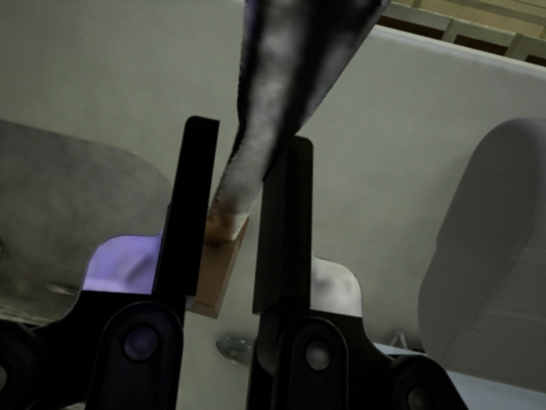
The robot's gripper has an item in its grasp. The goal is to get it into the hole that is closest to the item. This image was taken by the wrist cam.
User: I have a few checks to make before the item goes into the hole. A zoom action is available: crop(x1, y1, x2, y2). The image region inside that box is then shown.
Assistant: crop(160, 180, 270, 290)
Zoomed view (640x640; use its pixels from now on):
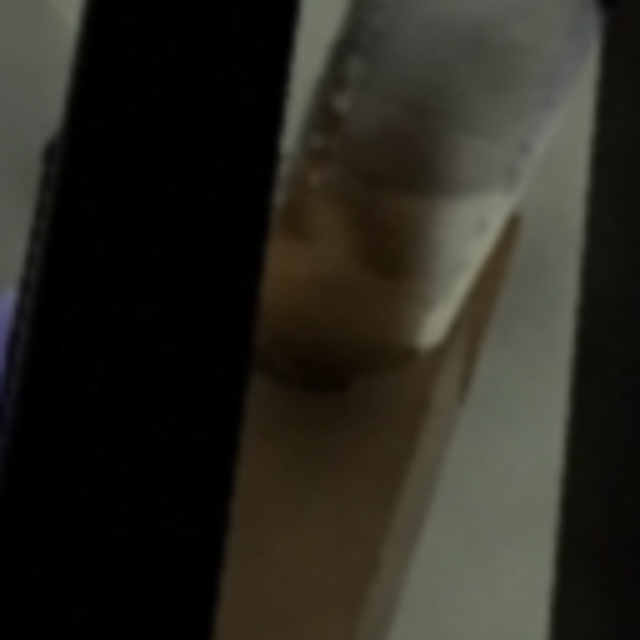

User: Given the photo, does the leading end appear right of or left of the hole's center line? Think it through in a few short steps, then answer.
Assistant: Leading end at [320, 356], hole at [261, 341]
Gap along the axis ≈ 1.1 mm
Pushed straight in, it lands at [320, 361]
Its miss has a component of 55.9 px right
Scale that way ≈ 11.91 px/mm
Offset = 55.9 / 11.91 = 4.7 mm
Final answer: right

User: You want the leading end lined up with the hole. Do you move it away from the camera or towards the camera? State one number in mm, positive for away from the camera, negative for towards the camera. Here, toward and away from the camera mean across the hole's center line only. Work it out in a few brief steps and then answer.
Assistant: Leading end at [320, 356], hole at [261, 341]
Gap along the axis ≈ 1.1 mm
Pushed straight in, it lands at [320, 361]
Its miss has a component of 28.3 px towards the camera
Scale that way ≈ 10.88 px/mm
Offset = 28.3 / 10.88 = 2.6 mm
Final answer: 2.6

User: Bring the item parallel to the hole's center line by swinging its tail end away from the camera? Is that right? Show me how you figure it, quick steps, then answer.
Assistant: Leading end at [320, 356]
50 mm back along its center line: [393, 189]
If it were straight, that would be at [292, 80]
The difference has a component of 114.2 px towards the camera
At about 14.13 px/mm, that's 114.2 / 14.13 = 8.1 mm
Its tail end leans asin(8.1 / 50) = 9° that way, so its leading end points away from the camera
Final answer: yes

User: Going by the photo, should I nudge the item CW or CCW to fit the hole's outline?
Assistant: Nudge it 8° CW.

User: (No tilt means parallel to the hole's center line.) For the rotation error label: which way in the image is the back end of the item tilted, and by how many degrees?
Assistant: Right, 6°

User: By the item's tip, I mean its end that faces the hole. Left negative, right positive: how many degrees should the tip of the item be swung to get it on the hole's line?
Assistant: 6°
